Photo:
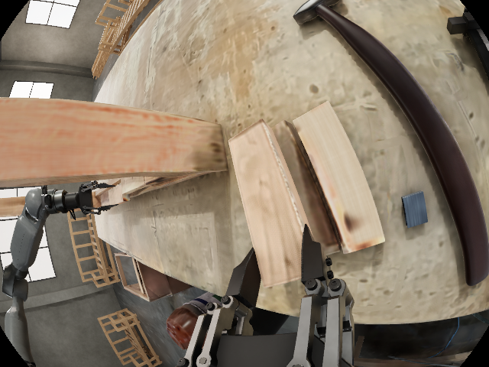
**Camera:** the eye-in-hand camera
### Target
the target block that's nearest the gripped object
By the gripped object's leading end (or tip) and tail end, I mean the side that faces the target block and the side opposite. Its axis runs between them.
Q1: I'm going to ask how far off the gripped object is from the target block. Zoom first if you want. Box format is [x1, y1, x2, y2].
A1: [170, 40, 430, 300]
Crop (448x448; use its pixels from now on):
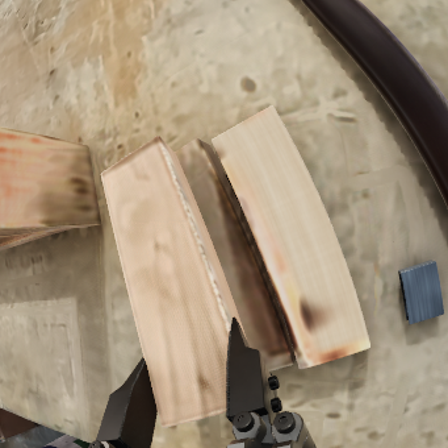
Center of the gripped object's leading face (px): [181, 273]
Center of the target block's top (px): [214, 262]
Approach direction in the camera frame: [0.58, -0.05, 0.81]
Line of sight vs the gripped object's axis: 29.6°
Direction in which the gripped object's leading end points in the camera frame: [0.56, 0.30, 0.77]
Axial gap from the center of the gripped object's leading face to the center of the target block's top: 34.7 mm
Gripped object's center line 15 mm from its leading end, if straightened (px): [168, 277]
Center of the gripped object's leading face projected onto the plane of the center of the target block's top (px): [204, 267]

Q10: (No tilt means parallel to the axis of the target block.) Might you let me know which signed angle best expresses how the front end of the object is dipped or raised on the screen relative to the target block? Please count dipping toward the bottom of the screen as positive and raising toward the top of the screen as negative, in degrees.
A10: +19.7°

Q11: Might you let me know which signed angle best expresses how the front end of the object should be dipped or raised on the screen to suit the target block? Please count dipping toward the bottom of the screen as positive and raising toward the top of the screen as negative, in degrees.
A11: -19.7°

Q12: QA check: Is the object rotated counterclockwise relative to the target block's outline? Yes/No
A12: Yes

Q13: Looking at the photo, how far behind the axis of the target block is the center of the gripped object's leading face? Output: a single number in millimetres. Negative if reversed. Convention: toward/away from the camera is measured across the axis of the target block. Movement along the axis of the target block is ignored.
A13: 7.3

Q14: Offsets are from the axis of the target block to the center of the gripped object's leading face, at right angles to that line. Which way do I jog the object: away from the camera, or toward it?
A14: toward
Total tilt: 20.2°
